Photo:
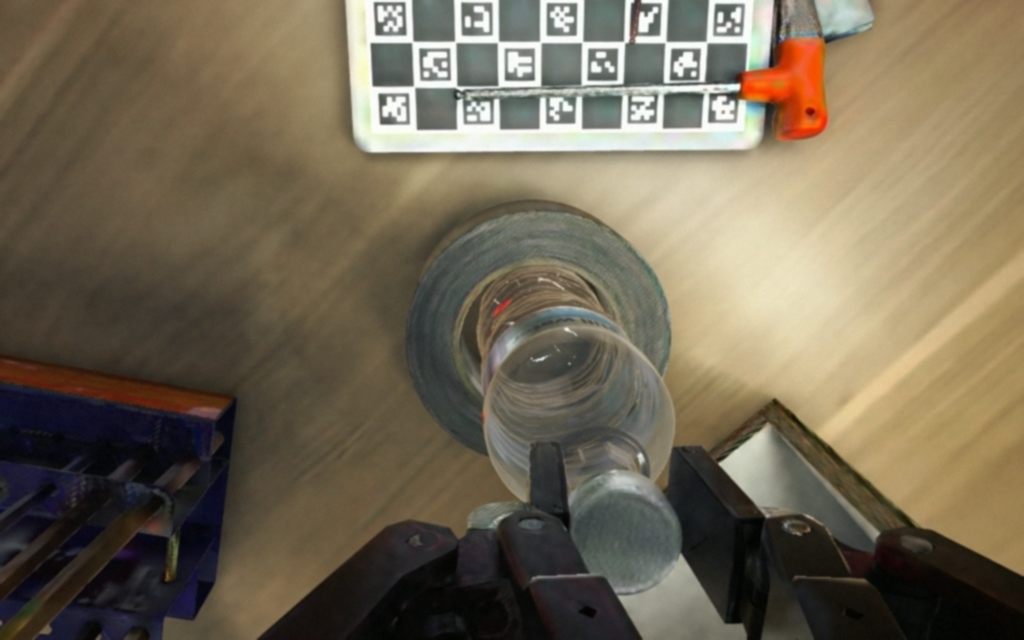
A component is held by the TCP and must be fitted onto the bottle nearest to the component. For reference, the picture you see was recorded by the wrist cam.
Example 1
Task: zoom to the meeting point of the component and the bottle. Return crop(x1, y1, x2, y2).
crop(480, 380, 720, 620)
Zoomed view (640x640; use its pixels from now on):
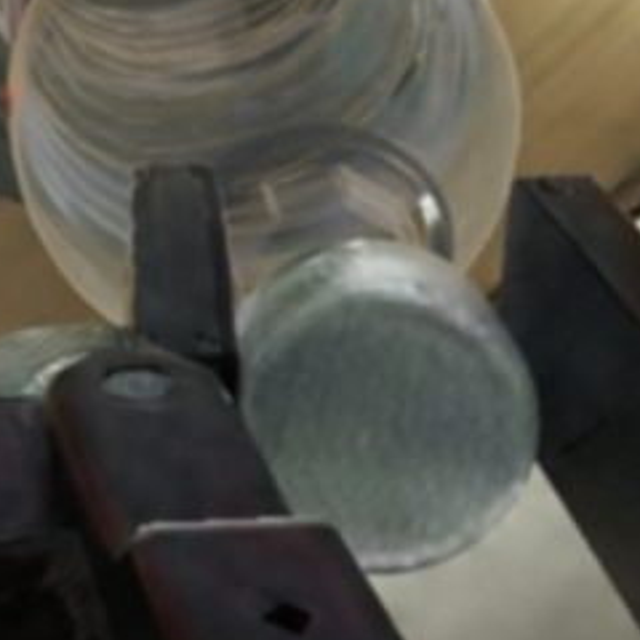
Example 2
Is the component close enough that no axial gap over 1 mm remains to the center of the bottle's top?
No
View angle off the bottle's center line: 30 degrees
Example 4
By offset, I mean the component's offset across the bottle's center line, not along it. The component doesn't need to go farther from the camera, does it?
Yes, it does.
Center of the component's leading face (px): (363, 378)
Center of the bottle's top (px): (328, 291)
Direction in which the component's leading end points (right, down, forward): [-0.05, -0.22, 0.97]
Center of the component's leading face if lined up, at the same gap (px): (380, 438)
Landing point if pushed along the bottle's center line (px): (313, 238)
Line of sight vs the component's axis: 31 degrees
